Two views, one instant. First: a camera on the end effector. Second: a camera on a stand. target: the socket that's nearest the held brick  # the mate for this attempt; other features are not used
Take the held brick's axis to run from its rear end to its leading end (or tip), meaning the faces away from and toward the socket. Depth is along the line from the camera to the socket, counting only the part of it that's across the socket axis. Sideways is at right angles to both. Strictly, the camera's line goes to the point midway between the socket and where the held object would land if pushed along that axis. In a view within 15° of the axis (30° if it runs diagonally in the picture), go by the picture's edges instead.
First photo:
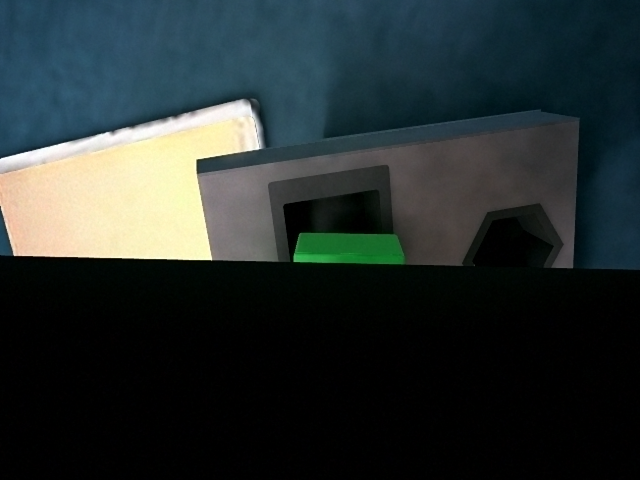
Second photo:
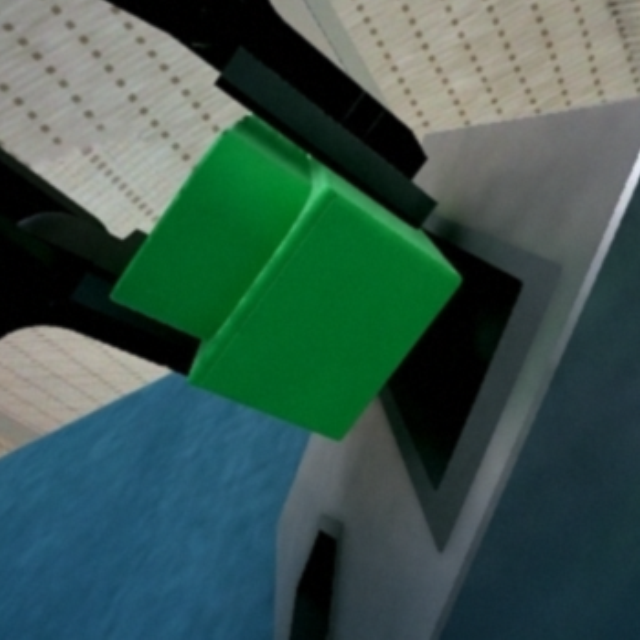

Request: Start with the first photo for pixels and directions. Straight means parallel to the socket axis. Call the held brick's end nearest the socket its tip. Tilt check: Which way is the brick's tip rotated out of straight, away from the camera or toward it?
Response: The tip is rotated 8° away from the camera.
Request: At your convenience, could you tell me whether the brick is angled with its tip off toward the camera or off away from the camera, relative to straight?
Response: Away
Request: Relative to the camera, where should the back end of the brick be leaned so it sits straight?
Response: Away from the camera
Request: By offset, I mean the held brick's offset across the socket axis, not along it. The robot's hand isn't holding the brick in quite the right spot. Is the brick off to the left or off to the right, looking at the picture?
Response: It's off to the left.
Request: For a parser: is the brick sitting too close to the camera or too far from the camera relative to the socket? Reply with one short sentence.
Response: It is too far from the camera.
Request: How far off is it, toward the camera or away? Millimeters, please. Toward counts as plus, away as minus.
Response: -8.8 mm
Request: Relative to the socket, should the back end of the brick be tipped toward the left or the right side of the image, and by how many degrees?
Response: Toward the right side, 11 degrees
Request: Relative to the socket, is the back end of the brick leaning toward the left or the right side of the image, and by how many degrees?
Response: Toward the left side, 11 degrees
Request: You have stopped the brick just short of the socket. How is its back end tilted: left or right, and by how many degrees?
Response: Left, 11°
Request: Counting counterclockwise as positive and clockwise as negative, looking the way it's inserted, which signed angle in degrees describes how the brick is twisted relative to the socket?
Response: -7°
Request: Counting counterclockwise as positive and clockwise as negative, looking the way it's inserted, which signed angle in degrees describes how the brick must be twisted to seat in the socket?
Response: 7°
